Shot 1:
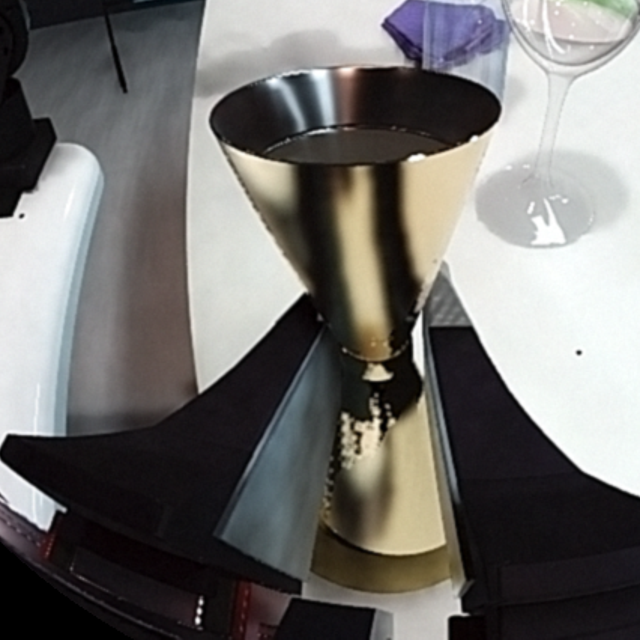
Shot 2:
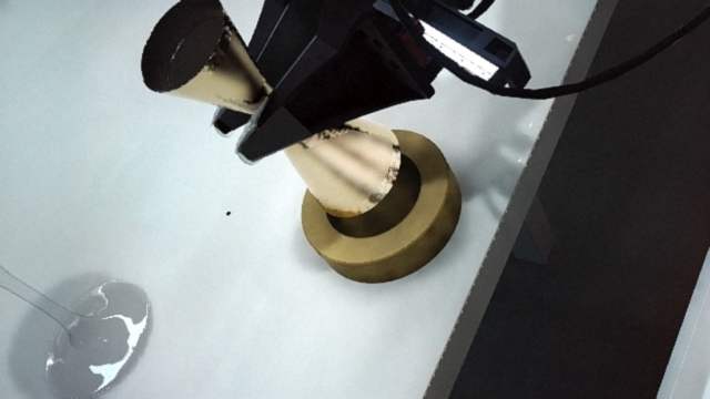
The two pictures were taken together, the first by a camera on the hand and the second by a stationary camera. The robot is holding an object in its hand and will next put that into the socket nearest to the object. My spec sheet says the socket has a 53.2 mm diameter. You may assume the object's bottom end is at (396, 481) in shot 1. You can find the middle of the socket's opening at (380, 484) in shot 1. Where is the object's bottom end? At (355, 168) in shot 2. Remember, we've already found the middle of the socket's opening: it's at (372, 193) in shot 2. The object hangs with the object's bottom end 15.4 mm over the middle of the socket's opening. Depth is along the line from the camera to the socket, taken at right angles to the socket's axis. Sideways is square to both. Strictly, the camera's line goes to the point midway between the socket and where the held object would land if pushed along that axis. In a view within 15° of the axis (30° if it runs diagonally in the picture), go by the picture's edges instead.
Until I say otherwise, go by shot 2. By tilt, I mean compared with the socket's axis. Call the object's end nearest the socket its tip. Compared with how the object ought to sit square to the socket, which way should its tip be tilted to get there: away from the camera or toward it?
Toward it
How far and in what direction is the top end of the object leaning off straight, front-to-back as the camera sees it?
4° toward the camera
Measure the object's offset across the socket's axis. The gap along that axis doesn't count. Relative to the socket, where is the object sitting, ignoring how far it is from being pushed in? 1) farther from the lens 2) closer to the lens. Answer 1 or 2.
1
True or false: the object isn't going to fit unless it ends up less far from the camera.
True
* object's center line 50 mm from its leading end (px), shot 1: (383, 399)
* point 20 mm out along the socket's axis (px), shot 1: (375, 473)
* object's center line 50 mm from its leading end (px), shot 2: (295, 125)
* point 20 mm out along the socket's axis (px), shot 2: (356, 171)
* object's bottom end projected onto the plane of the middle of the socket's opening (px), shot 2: (367, 185)
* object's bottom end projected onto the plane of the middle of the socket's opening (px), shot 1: (399, 489)
